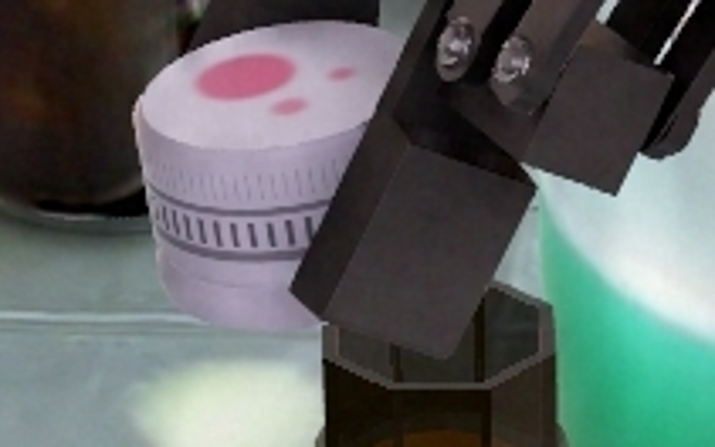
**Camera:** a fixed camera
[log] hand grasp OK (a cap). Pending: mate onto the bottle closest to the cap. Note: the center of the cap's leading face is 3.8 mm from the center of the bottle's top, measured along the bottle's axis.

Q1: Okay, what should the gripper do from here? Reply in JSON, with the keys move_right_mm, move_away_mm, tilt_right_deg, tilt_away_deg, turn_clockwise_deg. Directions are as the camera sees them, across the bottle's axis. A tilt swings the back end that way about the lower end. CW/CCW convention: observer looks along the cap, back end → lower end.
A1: {"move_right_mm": 12.0, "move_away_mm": -8.5, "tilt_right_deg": 7, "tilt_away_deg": -1, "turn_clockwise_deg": 0}

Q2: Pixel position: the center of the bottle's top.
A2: x=440, y=330

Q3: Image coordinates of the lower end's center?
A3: x=311, y=255

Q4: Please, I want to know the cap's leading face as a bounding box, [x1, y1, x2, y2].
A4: [162, 184, 461, 330]

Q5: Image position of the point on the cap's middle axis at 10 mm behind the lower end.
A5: x=294, y=163

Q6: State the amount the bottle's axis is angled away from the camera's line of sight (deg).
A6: 61°

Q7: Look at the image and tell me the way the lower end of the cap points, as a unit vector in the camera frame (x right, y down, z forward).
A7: [0.15, 0.88, 0.46]

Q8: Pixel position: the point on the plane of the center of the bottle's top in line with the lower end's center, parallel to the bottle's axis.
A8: x=312, y=290

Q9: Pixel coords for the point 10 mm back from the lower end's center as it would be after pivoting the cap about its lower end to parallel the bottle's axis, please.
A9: x=308, y=163
